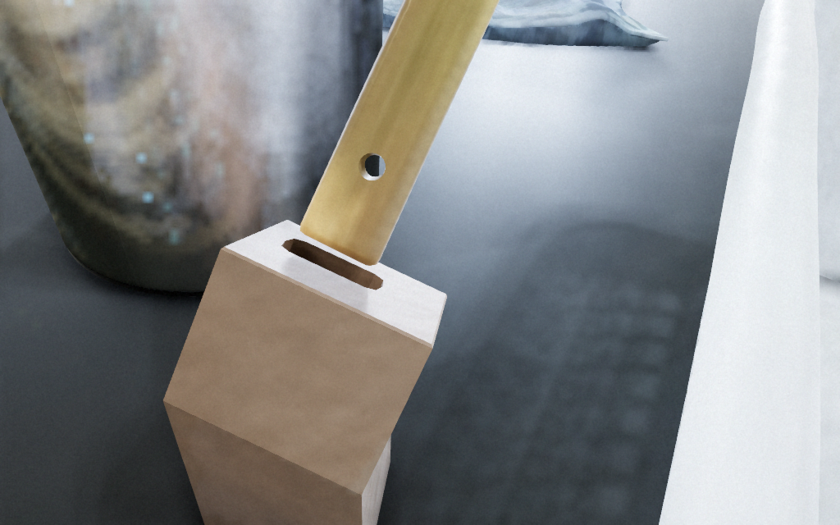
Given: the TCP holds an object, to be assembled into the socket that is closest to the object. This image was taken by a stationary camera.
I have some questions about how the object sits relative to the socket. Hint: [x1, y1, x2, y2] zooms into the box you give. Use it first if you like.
[110, 0, 580, 470]
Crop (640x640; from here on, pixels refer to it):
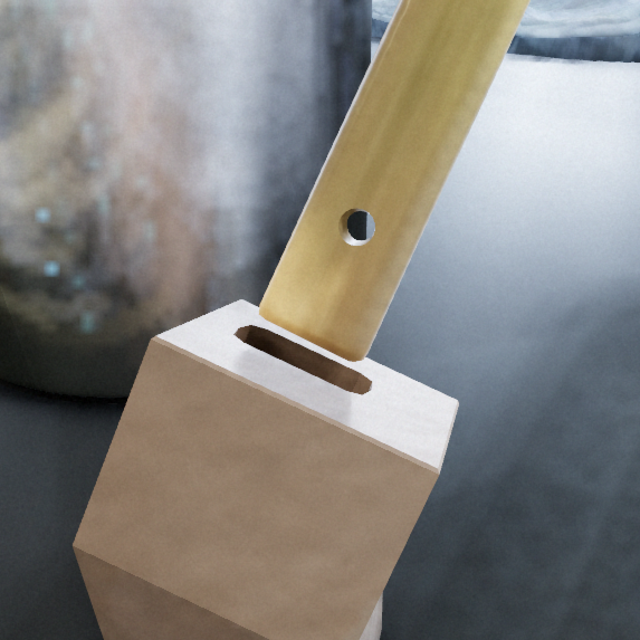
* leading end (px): (308,340)
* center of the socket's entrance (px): (305,358)
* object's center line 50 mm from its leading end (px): (444,42)
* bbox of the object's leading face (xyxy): [255, 313, 361, 367]
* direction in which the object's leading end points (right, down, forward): [-0.43, 0.88, 0.22]
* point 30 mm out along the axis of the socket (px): (377,190)
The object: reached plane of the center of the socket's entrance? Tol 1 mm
no
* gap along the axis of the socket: 4.2 mm
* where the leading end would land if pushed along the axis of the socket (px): (299,363)
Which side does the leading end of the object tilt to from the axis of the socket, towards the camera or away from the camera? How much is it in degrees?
0 degrees
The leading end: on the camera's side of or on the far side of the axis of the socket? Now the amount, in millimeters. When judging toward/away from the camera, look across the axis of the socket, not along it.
camera's side, 3.8 mm
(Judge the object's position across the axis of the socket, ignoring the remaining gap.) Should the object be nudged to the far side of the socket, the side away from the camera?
Yes
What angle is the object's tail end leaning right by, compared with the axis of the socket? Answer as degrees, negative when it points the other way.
1
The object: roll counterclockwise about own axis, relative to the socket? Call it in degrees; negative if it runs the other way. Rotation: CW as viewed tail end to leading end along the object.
1
